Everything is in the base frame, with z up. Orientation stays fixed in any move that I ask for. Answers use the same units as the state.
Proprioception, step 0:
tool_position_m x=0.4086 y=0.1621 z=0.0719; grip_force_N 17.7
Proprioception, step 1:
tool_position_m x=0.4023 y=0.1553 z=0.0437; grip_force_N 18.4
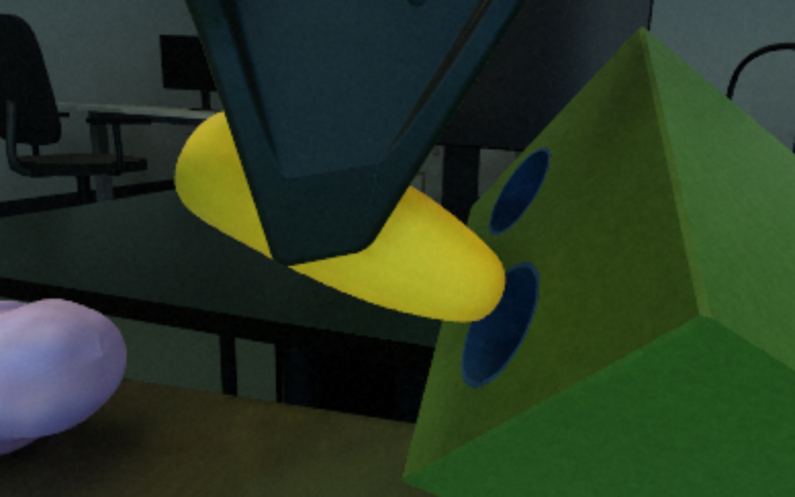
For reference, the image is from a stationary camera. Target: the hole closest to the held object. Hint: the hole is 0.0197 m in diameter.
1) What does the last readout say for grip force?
18.4 N
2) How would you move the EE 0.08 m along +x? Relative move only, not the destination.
x=0.0800 y=0.0000 z=0.0000
